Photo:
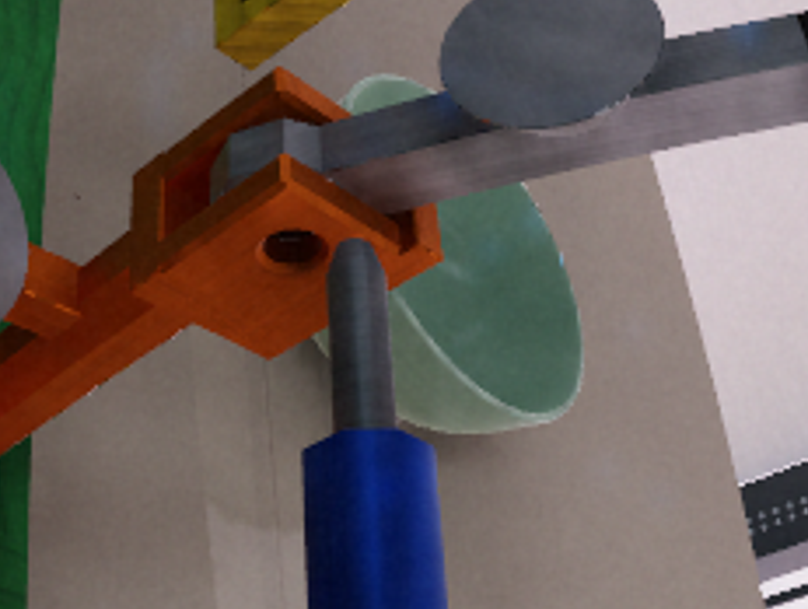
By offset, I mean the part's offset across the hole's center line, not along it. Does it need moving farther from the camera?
Yes.
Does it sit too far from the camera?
No.
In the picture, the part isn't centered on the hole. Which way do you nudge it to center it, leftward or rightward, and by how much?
Leftward, 6.5 mm
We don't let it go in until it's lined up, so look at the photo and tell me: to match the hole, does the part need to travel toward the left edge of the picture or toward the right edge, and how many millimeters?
Toward the left edge, 6.5 mm
